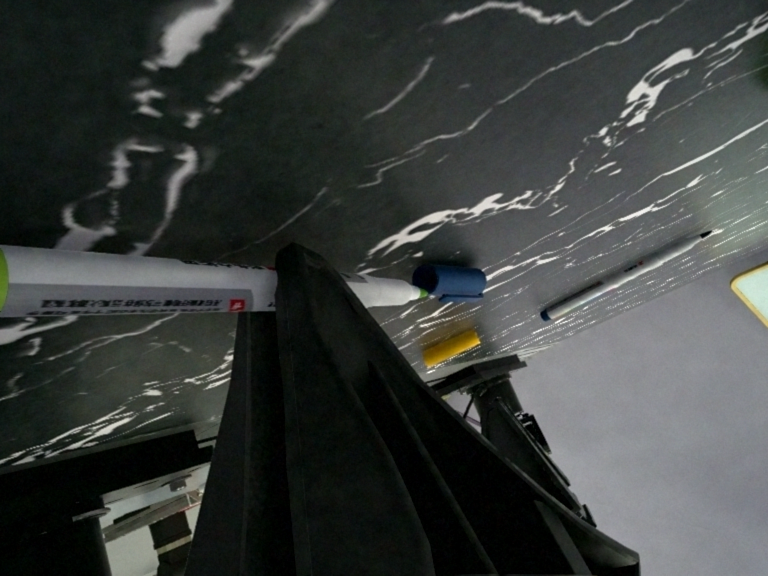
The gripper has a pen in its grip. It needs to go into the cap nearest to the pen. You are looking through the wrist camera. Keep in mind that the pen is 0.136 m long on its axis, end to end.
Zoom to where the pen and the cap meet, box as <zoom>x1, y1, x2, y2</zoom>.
<zoom>370, 250, 470, 350</zoom>
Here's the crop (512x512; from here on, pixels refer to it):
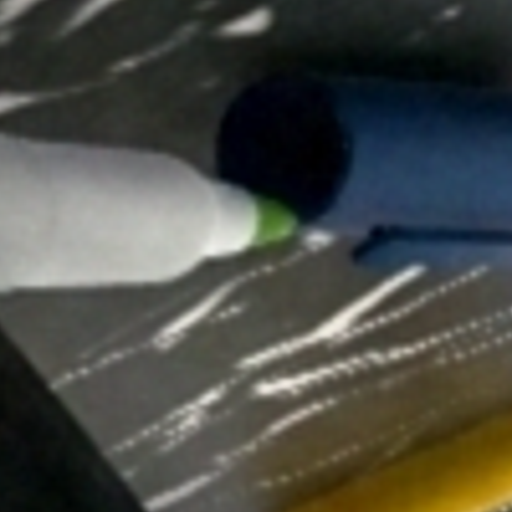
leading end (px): [289, 221]
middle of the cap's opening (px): [282, 151]
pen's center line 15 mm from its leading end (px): [171, 218]
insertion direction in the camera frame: [0.56, 0.02, 0.83]
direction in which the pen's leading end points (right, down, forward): [0.55, 0.02, 0.83]
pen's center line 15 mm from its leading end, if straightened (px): [170, 219]
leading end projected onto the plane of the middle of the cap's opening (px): [305, 221]
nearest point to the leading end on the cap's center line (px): [266, 150]

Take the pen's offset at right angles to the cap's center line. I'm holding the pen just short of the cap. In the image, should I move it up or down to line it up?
up

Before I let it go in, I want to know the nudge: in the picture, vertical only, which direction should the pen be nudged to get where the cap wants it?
Up

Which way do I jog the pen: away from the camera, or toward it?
away

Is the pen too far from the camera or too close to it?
Too close to the camera, by 2 mm.

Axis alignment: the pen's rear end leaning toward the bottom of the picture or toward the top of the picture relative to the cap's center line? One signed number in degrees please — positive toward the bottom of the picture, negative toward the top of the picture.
0
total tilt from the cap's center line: 0 degrees
